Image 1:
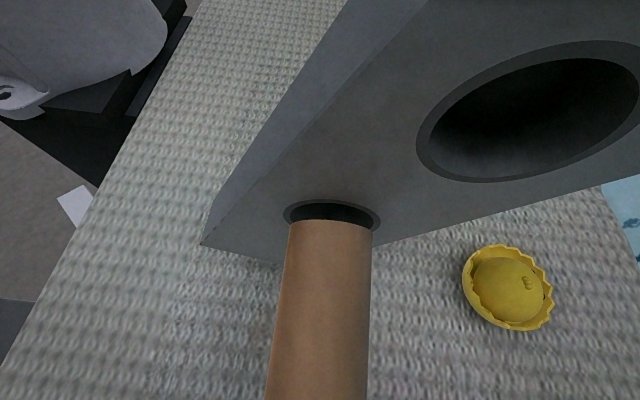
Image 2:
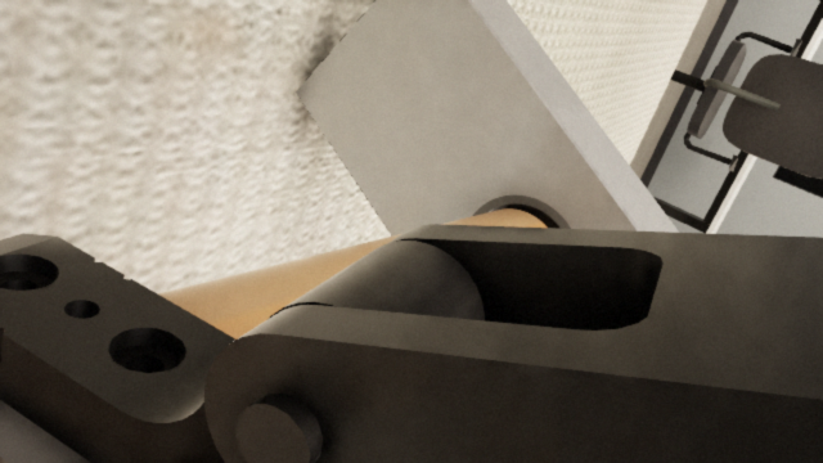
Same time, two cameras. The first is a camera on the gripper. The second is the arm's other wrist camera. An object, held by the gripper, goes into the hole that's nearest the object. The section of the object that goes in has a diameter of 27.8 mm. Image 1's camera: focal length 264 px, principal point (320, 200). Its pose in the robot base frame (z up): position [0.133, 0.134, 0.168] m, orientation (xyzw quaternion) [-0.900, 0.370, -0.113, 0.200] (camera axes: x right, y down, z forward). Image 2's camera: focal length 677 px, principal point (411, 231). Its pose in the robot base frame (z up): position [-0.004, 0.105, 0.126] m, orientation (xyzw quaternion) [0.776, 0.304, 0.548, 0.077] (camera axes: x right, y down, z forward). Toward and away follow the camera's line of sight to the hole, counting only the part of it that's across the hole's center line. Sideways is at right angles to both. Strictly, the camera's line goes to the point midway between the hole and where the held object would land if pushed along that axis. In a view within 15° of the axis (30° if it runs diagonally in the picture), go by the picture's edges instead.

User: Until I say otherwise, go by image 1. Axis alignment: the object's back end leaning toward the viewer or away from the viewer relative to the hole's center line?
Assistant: Away

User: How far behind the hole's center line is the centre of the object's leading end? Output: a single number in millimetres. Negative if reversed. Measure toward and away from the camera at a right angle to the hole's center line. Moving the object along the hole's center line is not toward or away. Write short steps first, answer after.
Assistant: Image 1: leading end at (330, 231), hole at (331, 221)
Image 2: leading end at (512, 262), hole at (518, 258)
Let g be the gap along the axis, d the offset away from image 1's camera, and s the offset to the right in image 1
s ≈ 0.2 mm
In image 1 it looks 3.3 mm out along the axis: 0.93 g + 0.38 d = 3.3
In image 2 it looks 0.2 mm across the axis (down is positive): -0.81 d + 0.59 s = 0.2
Solving: g = 3.6 mm, d = -0.1 mm
Final answer: -0.1

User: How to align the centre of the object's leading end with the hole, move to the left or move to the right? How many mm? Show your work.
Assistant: Leading end at (330, 231), hole at (331, 221)
Gap along the axis ≈ 3.6 mm
Pushed straight in, it lands at (331, 221)
Its miss has a component of 0.7 px to the right
Scale that way ≈ 2.92 px/mm
Offset = 0.7 / 2.92 = 0.2 mm
Final answer: 0.2 mm left
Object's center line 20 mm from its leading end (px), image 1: (325, 293)
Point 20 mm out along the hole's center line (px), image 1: (325, 281)
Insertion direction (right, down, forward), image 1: [0.10, -0.89, 0.45]
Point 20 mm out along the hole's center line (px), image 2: (485, 278)
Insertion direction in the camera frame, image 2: [0.52, -0.20, 0.83]
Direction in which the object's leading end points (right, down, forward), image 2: [0.60, -0.15, 0.78]
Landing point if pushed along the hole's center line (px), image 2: (518, 259)

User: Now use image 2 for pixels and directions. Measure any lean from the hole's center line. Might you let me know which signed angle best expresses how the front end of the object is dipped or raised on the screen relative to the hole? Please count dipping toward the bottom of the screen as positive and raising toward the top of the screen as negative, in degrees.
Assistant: +5°
